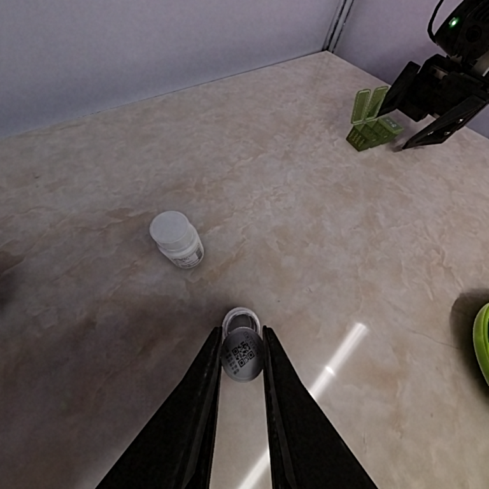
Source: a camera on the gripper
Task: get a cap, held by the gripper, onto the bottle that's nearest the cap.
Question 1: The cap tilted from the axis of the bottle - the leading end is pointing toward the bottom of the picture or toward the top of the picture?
Down

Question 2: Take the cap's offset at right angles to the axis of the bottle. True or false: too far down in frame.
True

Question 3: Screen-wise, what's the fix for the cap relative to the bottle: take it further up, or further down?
Take it further up on the screen.

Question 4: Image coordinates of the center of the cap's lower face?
(243,351)

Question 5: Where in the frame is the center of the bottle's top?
(243,329)

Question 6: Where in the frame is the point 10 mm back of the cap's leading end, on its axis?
(243,352)

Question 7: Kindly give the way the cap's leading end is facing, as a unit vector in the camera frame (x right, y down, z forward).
[0.00, 0.50, 0.87]

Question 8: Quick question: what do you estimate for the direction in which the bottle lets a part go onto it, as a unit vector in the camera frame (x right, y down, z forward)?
[-0.09, 0.40, 0.91]

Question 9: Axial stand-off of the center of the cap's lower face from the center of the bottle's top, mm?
Can't tell exactly from nearly end-on: about 3 to 16 mm. A look from the side would help.

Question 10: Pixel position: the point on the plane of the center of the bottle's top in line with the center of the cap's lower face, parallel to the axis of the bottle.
(242,349)

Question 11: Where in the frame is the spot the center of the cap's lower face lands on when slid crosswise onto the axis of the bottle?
(243,330)

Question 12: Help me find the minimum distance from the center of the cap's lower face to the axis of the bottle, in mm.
11.1 mm
